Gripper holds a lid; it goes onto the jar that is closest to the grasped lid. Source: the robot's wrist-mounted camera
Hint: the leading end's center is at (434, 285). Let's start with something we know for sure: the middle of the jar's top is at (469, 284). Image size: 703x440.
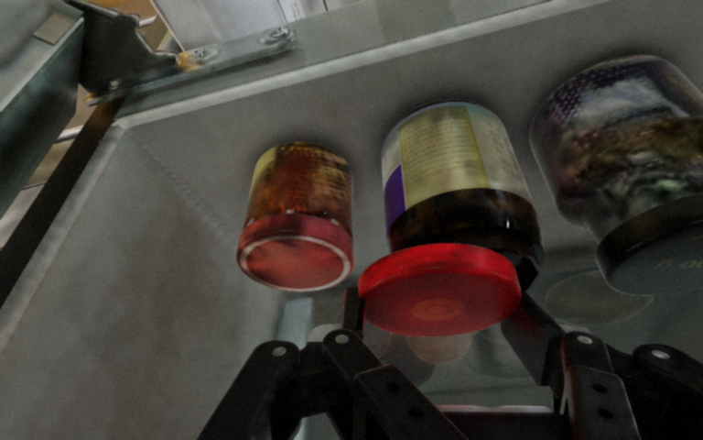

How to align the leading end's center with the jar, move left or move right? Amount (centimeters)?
Right, 1.44 cm

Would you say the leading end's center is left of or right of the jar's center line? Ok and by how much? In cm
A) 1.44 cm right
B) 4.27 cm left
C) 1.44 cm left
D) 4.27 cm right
C

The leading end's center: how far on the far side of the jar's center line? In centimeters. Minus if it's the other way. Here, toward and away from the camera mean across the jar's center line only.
-0.86

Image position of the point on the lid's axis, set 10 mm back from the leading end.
(437, 307)

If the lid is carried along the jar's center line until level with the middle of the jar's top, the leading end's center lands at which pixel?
(433, 279)
